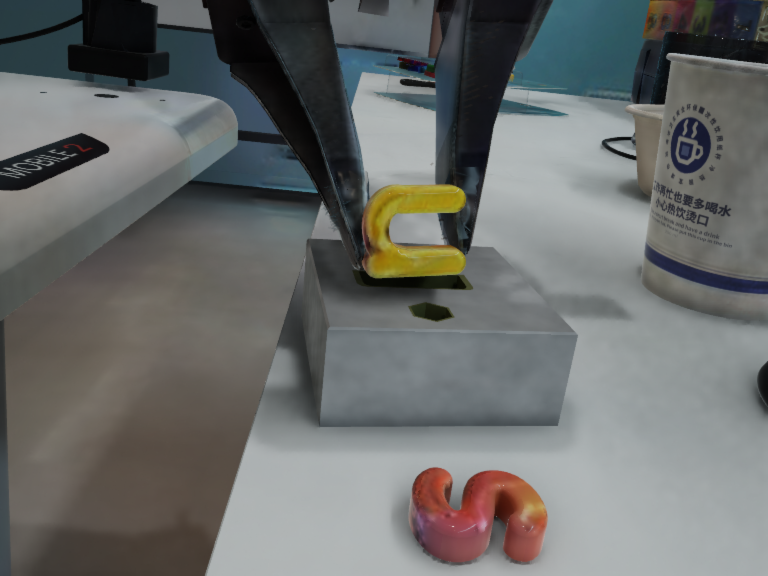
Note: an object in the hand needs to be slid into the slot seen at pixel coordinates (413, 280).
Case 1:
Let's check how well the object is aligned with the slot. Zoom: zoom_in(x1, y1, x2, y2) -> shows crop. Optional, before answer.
zoom_in(260, 110, 520, 370)
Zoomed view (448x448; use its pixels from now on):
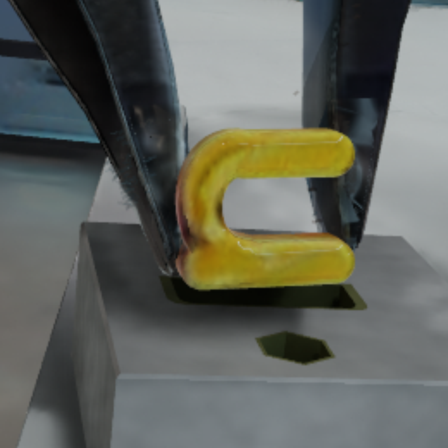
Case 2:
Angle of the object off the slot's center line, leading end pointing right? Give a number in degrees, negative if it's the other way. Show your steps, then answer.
Leading end at [265, 284]
20 mm back along its center line: [265, 139]
If it were straight, that would be at [283, 143]
The difference has a component of 18.4 px left
At about 7.51 px/mm, that's 18.4 / 7.51 = 2.5 mm
Its back end leans asin(2.5 / 20) = 7° that way, so its leading end points right
So: 7
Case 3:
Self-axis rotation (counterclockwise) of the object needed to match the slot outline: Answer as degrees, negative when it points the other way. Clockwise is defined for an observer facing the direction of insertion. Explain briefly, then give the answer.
Across its leading end, its midline runs from [181, 288] to [347, 281]
Matched to the slot, that would run from [182, 288] to [346, 280]
So it's rolled about 2° clockwise
So: 2
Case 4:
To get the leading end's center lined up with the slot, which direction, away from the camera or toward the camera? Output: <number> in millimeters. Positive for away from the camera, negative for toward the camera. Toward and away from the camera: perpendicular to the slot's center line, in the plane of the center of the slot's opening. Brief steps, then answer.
Leading end at [265, 284], slot at [263, 293]
Gap along the axis ≈ 6.7 mm
Pushed straight in, it lands at [259, 329]
Its miss has a component of 36.2 px toward the camera
Scale that way ≈ 2.46 px/mm
Offset = 36.2 / 2.46 = 14.7 mm
So: 14.7
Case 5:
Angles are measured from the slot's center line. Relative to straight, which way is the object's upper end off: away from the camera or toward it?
Its upper end is off away from the camera.
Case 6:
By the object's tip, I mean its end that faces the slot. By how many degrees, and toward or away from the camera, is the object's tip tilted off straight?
7 degrees, toward the camera.
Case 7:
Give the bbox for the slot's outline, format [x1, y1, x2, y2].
[170, 277, 359, 308]
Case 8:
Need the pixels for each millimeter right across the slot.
6.6
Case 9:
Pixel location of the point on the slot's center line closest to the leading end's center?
[269, 251]
